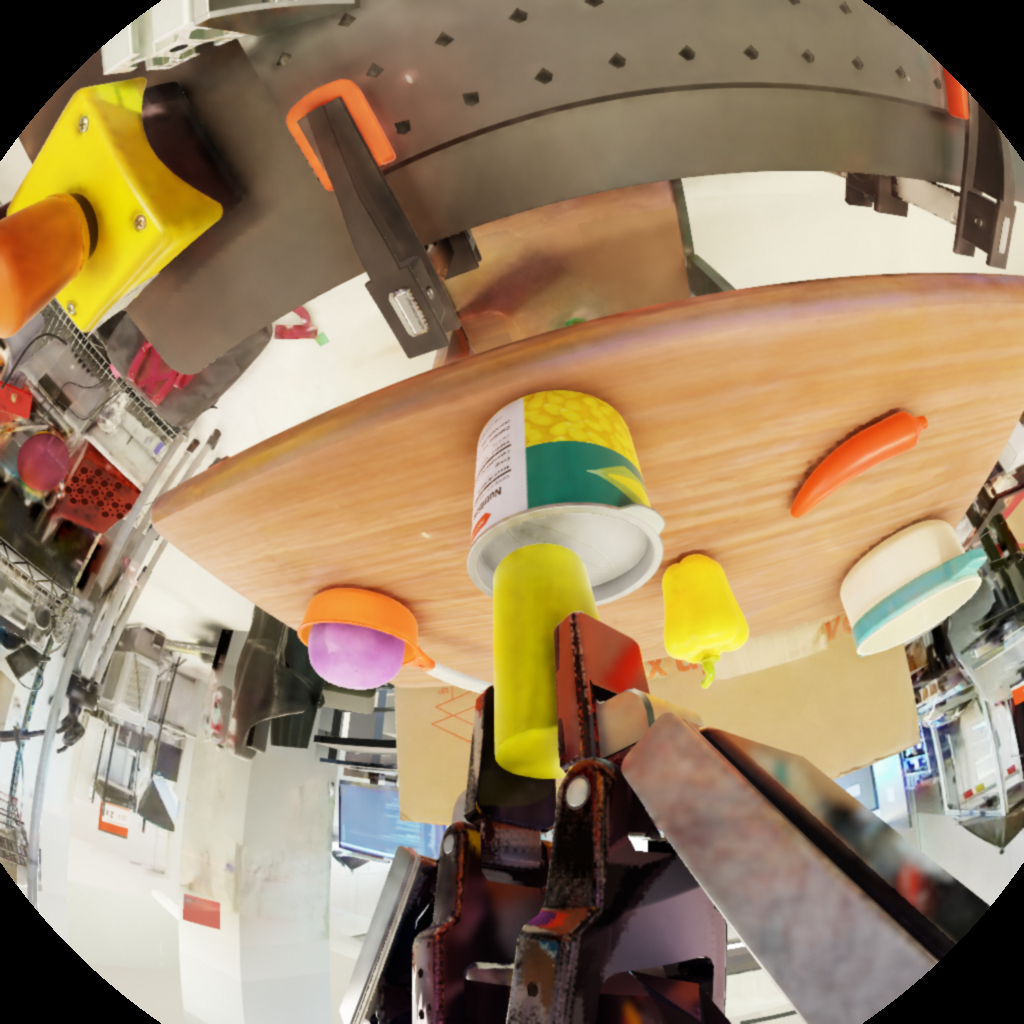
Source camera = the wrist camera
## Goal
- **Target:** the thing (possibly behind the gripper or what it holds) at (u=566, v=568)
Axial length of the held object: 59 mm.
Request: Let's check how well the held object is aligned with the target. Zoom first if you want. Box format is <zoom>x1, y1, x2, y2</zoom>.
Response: <zoom>360, 400, 750, 790</zoom>
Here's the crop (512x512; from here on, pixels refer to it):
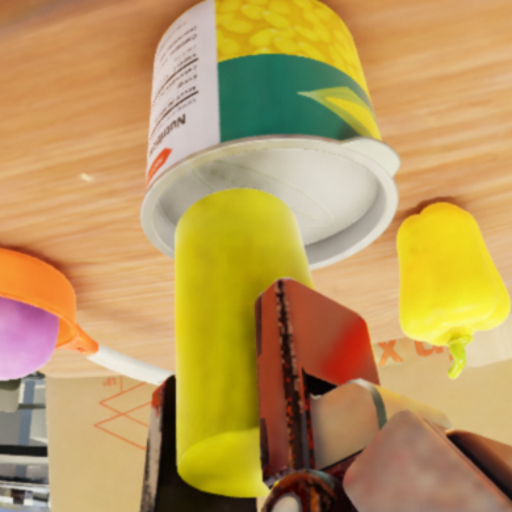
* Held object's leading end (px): (236, 236)
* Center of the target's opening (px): (270, 221)
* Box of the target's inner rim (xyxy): [154, 149, 385, 272]
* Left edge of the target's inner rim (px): (155, 229)
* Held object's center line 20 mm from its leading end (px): (244, 298)
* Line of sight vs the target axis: 59 degrees
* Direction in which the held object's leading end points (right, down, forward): [-0.03, -0.54, 0.84]
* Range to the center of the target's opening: 14.3 cm
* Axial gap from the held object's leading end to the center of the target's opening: 6.8 mm
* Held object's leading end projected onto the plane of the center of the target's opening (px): (235, 212)
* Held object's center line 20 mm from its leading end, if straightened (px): (240, 314)
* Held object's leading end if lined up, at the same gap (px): (272, 245)
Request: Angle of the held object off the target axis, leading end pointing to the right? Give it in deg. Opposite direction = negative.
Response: -4
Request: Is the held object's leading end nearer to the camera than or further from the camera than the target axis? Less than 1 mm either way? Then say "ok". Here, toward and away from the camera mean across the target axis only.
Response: Nearer
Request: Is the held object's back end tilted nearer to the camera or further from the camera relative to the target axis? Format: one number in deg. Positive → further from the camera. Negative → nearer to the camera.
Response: -18
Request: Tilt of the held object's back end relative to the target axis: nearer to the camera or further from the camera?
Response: Nearer
